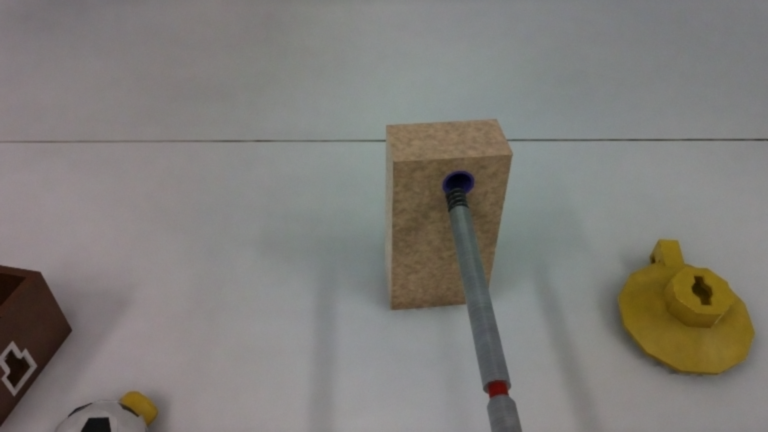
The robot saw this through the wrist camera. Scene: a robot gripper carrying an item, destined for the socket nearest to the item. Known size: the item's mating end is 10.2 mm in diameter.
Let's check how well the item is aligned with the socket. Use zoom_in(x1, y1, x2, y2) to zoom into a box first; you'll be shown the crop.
zoom_in(400, 130, 510, 240)
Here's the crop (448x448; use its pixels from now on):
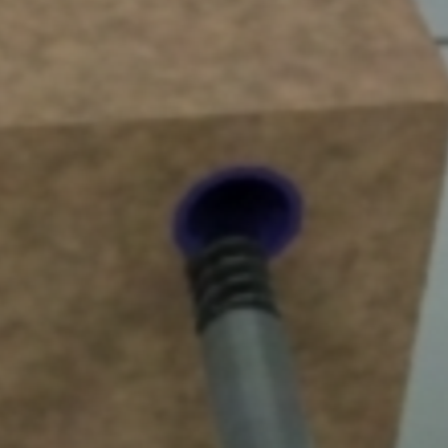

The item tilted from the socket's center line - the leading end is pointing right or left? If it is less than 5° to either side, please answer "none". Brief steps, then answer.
Leading end at (223,250)
20 mm back along its center line: (246,358)
If it were straight, that would be at (256,356)
The difference has a component of 10.4 px left
At about 8.61 px/mm, that's 10.4 / 8.61 = 1.2 mm
Its tail end leans asin(1.2 / 20) = 3° that way, so its leading end points right
Answer: none

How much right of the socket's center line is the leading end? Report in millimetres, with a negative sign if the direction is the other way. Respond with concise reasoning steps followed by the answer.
Leading end at (223,250), socket at (237,219)
Gap along the axis ≈ 4.7 mm
Pushed straight in, it lands at (215,226)
Its miss has a component of 23.3 px left
Scale that way ≈ 8.09 px/mm
Offset = 23.3 / 8.09 = 2.9 mm
Answer: -2.9

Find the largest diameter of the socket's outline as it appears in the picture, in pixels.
110 px

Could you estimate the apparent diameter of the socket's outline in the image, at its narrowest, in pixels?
82 px

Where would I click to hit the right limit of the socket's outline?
(290,202)

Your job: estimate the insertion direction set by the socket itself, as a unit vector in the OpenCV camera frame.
[-0.11, -0.65, 0.75]

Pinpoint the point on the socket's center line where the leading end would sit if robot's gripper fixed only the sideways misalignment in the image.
(245,243)

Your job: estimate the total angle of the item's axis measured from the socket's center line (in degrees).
4°
